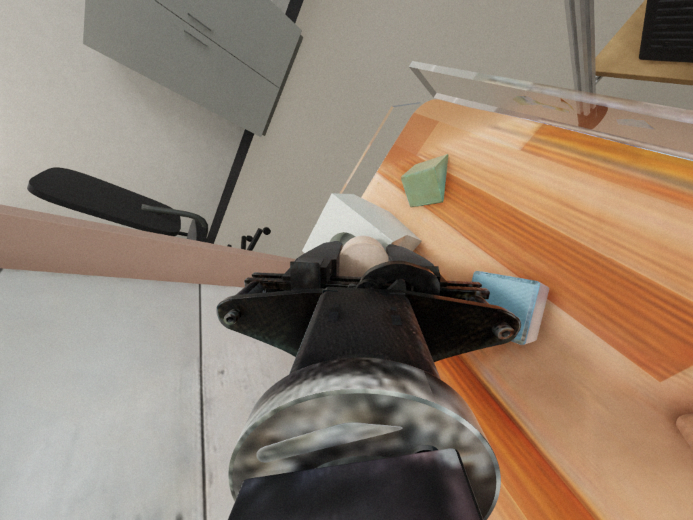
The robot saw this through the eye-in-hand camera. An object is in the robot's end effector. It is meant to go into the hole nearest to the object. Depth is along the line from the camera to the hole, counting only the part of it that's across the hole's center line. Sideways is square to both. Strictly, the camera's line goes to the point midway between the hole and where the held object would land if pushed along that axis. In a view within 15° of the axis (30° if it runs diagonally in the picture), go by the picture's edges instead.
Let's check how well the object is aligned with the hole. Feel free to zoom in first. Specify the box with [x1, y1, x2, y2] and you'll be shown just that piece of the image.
[320, 190, 480, 350]
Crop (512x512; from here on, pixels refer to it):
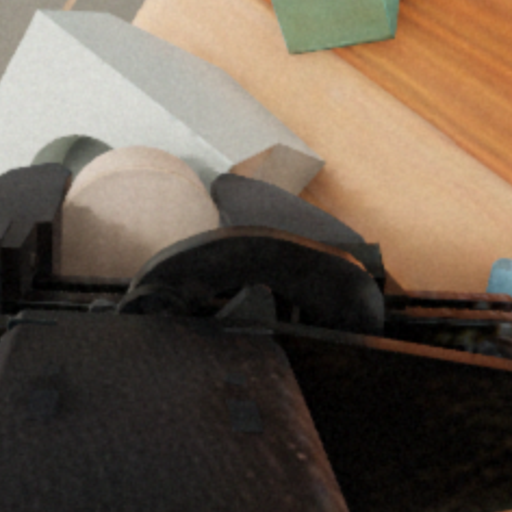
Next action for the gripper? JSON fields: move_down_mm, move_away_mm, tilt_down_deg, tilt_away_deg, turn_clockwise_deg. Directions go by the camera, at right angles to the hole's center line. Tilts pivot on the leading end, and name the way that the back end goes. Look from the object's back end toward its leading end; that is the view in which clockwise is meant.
{"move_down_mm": -8.0, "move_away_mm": 16.0, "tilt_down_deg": -9, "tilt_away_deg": 24, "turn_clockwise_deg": 0}
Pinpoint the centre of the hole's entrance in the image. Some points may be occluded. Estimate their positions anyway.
(80, 202)
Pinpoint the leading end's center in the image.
(136, 218)
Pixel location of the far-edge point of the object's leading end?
(73, 252)
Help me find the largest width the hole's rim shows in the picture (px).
135
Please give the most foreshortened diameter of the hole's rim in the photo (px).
115
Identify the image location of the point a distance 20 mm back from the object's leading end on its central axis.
(137, 242)
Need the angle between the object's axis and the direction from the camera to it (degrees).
12
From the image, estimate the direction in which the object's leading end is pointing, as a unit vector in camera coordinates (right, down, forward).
[0.06, -0.21, 0.98]
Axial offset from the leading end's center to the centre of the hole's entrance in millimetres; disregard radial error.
9.1 mm
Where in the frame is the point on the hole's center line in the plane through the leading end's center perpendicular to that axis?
(59, 211)
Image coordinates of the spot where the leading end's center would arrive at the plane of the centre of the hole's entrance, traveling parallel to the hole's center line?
(155, 209)
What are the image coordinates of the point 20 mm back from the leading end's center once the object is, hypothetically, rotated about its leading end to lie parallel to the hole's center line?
(88, 243)
